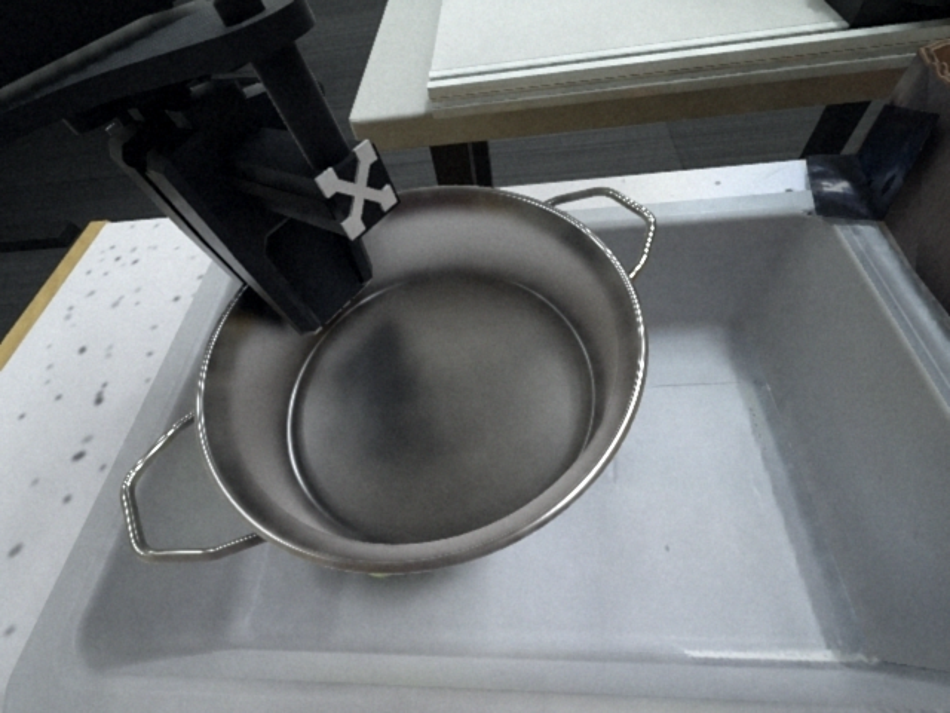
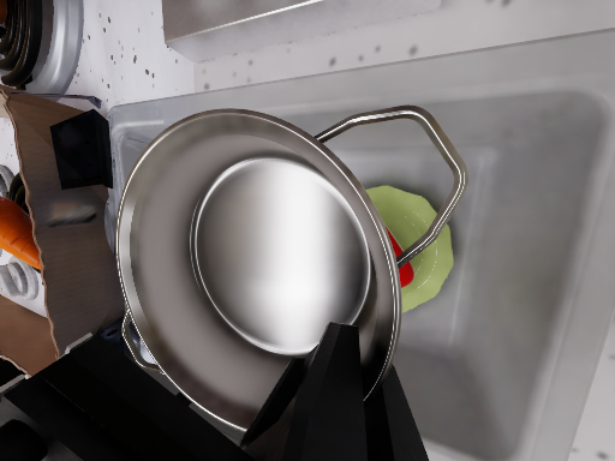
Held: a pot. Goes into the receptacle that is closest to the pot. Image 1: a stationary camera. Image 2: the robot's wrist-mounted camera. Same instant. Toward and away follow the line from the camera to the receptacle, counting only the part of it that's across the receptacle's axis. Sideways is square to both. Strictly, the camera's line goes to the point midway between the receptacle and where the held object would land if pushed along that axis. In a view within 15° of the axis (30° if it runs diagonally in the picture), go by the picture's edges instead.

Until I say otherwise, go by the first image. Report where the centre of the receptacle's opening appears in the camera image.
[514, 396]
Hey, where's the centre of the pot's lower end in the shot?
[438, 390]
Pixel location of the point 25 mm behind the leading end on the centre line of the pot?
[416, 334]
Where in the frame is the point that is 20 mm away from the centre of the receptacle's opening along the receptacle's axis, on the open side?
[510, 363]
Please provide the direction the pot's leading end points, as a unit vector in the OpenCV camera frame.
[0.13, 0.54, 0.83]
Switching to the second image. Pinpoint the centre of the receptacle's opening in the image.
[268, 263]
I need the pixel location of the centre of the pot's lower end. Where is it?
[271, 260]
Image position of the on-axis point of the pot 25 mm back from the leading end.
[228, 284]
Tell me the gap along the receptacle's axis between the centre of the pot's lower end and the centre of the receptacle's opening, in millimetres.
30 mm
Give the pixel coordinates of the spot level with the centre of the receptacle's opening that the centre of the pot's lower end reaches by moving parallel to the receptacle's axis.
[299, 245]
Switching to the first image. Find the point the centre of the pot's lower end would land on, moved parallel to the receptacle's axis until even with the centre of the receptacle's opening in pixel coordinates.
[456, 435]
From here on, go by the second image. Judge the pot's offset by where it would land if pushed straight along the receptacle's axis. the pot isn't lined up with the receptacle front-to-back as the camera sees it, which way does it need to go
back, away from the camera
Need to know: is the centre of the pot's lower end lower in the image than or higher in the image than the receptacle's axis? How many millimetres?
Higher, 1 mm
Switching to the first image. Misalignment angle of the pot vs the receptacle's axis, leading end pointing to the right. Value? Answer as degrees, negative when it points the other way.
0
